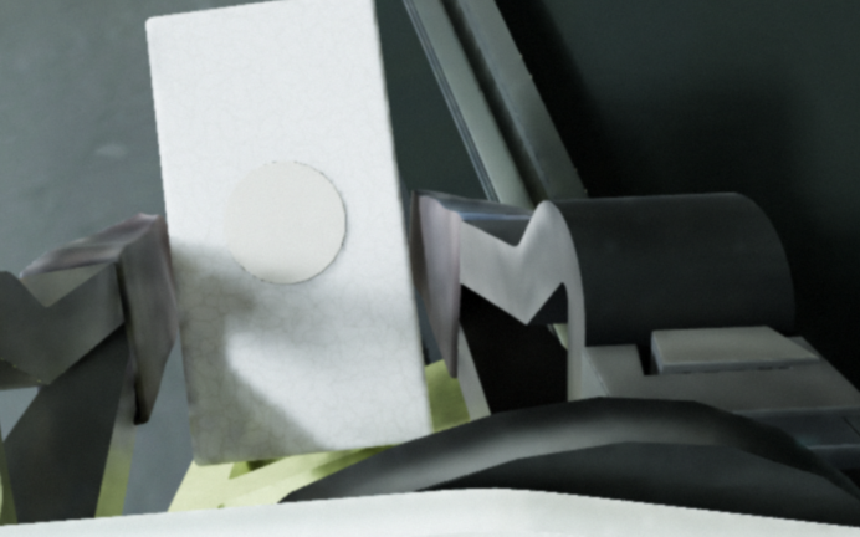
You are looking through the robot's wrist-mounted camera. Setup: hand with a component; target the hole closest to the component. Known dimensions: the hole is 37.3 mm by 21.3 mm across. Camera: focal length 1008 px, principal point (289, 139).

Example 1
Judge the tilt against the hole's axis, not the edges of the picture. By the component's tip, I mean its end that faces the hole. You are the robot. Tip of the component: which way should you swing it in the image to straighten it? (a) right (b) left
a
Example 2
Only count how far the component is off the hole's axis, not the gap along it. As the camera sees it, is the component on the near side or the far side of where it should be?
the far side
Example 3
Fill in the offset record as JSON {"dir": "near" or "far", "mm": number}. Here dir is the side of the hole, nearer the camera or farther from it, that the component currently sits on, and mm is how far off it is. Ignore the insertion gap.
{"dir": "far", "mm": 2}
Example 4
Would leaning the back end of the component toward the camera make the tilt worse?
No
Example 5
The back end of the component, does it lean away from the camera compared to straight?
Yes
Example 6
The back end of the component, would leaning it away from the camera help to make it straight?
No
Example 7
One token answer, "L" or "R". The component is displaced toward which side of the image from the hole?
R
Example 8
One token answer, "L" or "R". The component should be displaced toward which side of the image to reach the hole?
L
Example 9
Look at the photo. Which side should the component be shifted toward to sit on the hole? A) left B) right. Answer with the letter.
A
